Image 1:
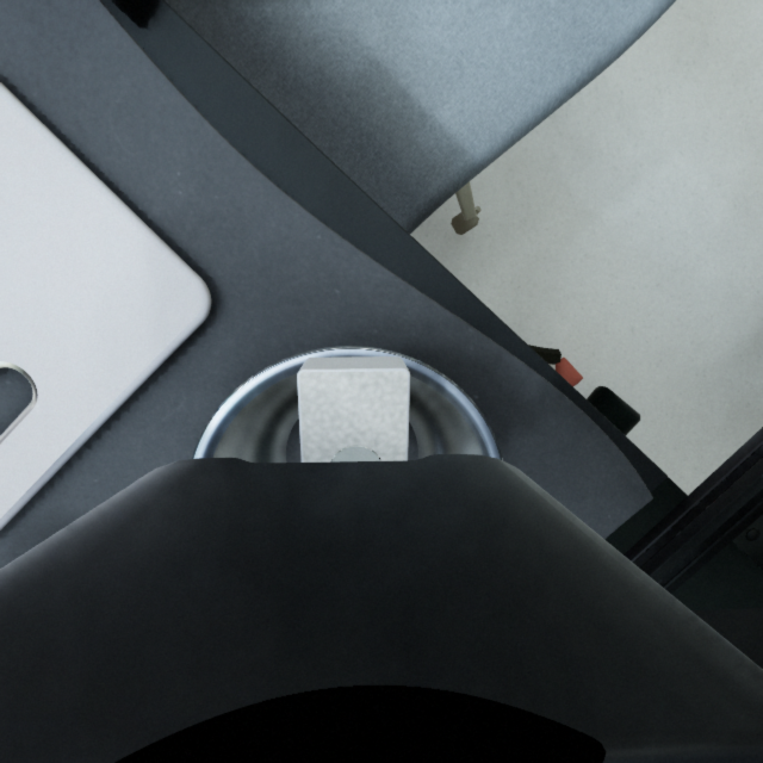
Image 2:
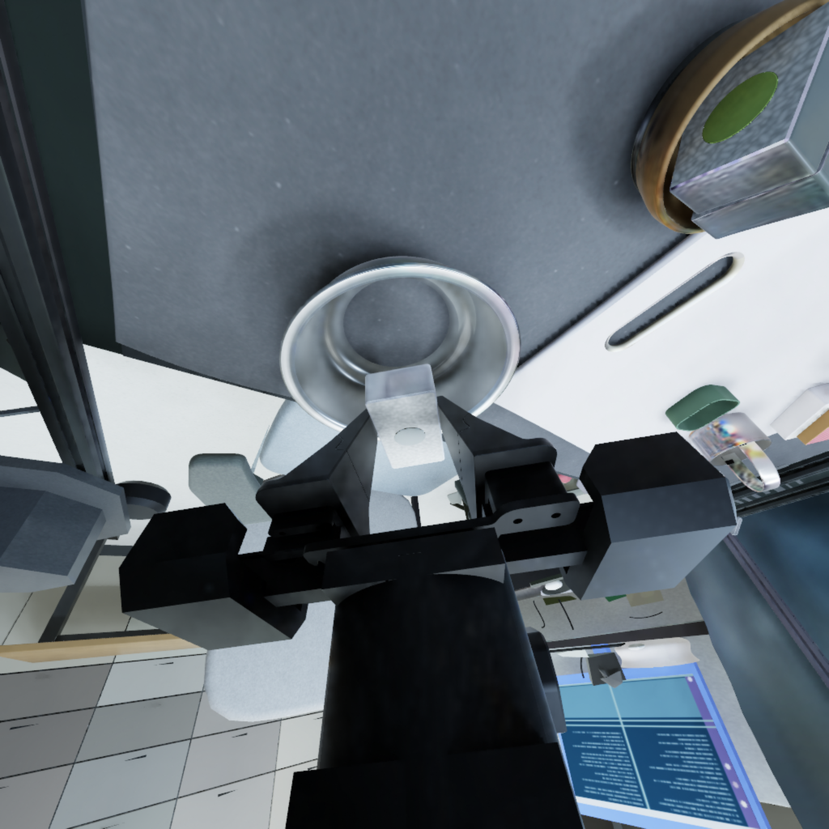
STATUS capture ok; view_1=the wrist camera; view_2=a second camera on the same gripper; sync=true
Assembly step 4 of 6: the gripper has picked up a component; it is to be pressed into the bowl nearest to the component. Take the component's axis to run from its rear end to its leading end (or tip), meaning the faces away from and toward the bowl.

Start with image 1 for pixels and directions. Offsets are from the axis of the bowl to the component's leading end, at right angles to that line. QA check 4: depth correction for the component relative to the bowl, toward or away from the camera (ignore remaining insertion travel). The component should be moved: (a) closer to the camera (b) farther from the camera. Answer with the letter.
b

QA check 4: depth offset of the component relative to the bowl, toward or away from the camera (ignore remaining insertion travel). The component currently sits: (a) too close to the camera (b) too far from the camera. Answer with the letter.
a

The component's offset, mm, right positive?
0.9 mm

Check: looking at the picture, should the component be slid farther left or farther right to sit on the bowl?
Farther left
